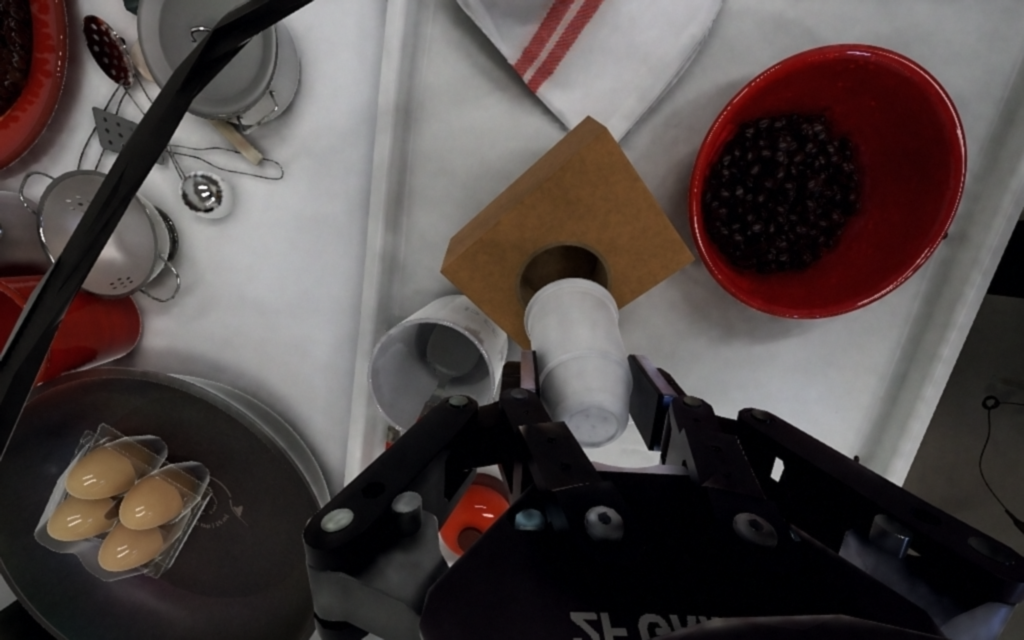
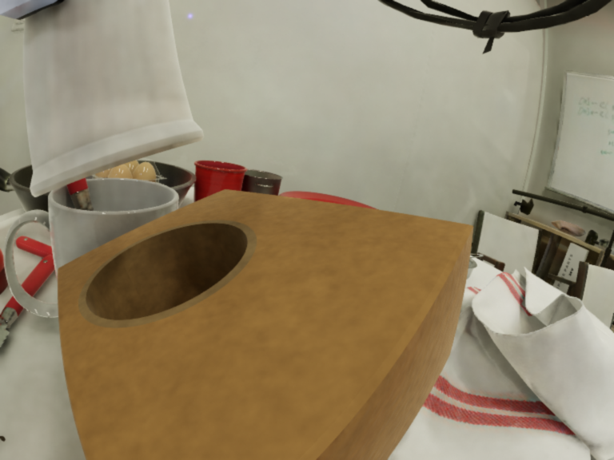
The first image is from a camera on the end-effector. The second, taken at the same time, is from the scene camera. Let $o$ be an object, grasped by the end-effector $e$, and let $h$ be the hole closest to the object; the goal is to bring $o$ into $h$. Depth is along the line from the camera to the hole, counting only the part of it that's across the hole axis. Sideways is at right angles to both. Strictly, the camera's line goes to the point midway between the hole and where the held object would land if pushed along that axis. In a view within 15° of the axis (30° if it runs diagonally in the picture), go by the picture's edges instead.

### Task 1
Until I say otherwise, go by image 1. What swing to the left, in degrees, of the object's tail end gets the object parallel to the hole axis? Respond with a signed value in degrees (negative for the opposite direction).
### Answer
-1
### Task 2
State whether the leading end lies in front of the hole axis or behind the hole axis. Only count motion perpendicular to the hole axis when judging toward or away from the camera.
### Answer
behind
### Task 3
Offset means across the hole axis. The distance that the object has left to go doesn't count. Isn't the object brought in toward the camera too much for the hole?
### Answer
No
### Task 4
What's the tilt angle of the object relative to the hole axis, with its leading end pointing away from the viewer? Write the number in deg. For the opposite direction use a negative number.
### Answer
1
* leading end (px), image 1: (570, 318)
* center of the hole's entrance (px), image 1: (563, 286)
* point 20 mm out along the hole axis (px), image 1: (568, 304)
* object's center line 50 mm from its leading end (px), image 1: (583, 385)
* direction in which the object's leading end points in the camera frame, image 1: [0.02, -0.54, 0.84]
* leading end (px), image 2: (117, 164)
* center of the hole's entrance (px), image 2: (162, 261)
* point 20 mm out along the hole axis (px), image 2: (137, 192)
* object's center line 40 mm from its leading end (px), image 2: (96, 19)
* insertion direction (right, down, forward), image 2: [0.15, 0.90, 0.41]
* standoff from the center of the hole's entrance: 28 mm
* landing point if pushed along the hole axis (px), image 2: (152, 263)
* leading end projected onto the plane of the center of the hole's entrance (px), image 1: (563, 291)
